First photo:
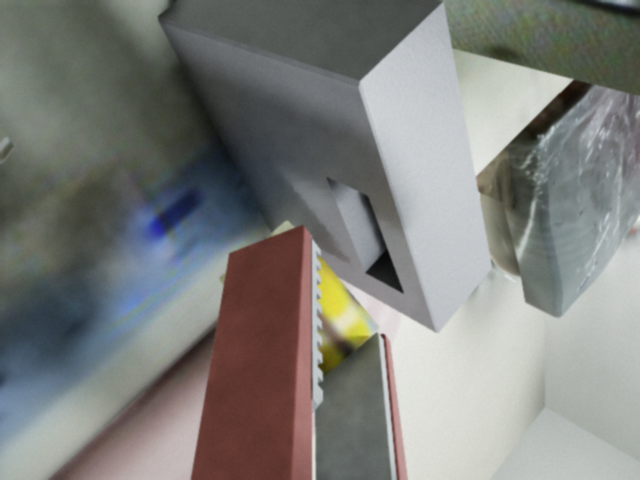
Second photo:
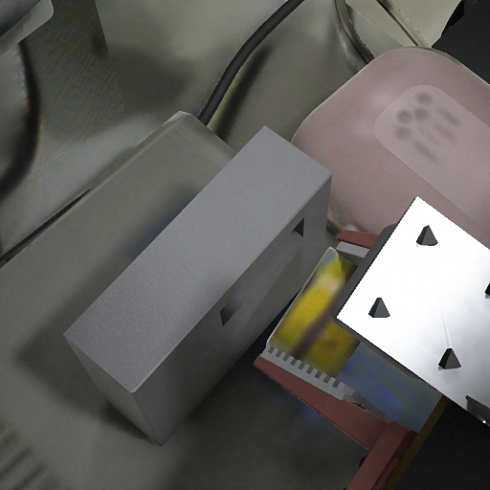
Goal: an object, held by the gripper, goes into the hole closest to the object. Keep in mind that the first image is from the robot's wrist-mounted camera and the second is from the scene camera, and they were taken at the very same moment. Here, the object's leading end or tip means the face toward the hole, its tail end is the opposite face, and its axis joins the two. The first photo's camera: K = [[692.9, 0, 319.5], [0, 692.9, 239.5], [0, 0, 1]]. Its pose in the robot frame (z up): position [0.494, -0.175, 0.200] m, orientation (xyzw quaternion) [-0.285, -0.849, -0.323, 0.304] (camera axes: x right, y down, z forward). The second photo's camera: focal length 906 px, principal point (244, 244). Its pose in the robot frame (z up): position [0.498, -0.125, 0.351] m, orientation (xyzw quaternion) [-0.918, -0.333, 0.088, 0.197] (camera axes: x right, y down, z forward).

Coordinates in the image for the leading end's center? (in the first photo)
(335, 275)
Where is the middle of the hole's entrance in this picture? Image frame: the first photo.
(367, 238)
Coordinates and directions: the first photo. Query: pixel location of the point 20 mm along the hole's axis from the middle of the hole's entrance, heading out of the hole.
(315, 294)
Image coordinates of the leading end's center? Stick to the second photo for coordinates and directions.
(297, 296)
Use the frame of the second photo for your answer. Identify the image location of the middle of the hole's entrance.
(263, 272)
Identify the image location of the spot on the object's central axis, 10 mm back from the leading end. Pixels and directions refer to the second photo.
(326, 315)
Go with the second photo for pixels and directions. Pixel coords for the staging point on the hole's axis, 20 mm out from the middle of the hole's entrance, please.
(316, 312)
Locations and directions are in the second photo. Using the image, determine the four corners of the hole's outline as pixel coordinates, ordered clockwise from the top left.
(304, 216), (303, 237), (222, 327), (219, 310)
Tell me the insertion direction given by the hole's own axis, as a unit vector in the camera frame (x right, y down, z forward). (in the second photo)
[-0.76, -0.58, 0.29]
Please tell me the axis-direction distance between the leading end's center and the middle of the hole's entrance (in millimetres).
13 mm
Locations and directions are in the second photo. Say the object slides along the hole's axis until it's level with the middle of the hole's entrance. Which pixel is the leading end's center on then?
(264, 271)
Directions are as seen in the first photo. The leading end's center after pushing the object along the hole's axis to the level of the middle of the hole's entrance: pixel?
(367, 239)
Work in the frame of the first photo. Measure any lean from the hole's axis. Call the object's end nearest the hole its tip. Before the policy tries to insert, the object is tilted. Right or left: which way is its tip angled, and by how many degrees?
Right, 6.0 degrees
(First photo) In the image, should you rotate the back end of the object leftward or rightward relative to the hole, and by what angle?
Rightward, 6.0°
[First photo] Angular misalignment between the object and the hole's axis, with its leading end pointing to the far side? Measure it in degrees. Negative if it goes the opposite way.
-15.8
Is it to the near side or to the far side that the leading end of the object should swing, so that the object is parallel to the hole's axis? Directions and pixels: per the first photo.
far side
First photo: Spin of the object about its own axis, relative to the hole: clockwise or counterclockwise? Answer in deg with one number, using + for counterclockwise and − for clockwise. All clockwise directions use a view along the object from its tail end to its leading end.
+23.5
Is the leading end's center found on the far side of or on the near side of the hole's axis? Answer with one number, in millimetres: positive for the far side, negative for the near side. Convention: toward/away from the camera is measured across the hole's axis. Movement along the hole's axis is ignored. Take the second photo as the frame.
0
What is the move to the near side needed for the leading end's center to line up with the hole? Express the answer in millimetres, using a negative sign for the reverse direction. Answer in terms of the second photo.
0
